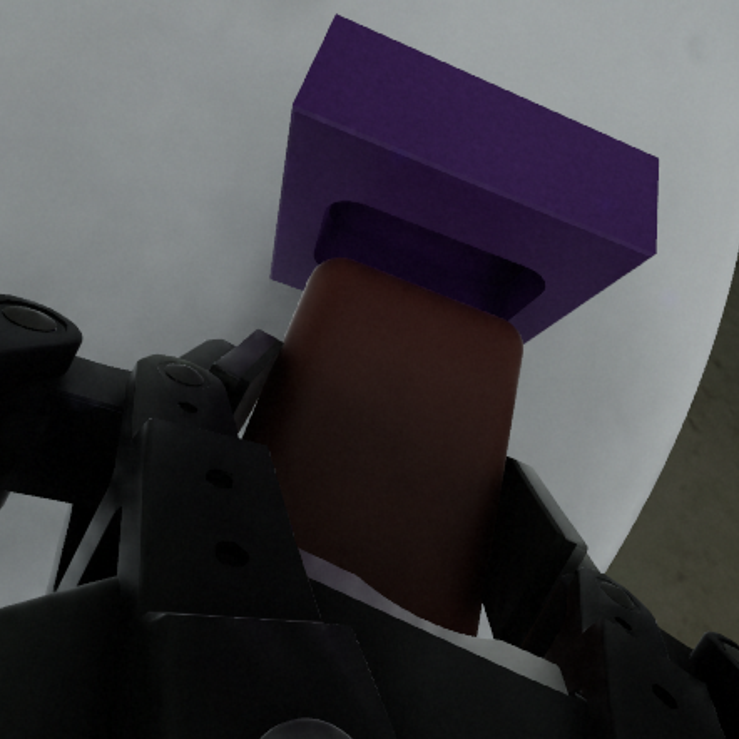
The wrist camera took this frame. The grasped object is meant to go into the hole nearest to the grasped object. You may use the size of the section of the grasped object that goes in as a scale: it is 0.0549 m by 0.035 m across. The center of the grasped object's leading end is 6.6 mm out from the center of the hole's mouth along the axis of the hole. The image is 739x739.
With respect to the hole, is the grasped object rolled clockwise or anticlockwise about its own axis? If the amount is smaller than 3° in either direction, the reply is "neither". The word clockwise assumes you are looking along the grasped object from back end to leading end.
neither
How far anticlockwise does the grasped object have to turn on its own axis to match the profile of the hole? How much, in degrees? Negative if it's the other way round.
0
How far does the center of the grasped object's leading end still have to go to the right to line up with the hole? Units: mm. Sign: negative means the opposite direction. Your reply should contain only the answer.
0
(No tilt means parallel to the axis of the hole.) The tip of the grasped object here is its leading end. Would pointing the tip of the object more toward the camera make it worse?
No
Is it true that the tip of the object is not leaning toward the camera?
Yes
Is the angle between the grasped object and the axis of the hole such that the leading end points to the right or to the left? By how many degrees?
1° right
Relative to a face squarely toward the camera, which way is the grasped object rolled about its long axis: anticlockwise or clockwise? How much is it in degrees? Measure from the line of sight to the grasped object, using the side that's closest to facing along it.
10° clockwise
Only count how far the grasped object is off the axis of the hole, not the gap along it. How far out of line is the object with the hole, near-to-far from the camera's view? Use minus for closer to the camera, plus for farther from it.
+8 mm
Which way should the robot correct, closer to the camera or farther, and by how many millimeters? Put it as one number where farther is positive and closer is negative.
-8 mm
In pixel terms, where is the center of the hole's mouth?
[424, 272]
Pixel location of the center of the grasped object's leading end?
[413, 309]
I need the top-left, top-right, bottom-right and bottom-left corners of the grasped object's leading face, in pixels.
[336, 247], [520, 320], [475, 358], [319, 299]
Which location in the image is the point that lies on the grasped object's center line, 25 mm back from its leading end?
[388, 396]
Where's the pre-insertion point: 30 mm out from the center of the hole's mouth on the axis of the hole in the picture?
[395, 381]
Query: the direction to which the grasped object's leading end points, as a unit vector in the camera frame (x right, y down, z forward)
[0.24, -0.84, 0.49]
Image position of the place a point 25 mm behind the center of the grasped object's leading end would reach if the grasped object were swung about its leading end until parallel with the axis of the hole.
[390, 398]
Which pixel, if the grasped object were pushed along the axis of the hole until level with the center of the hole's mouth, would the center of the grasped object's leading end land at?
[419, 288]
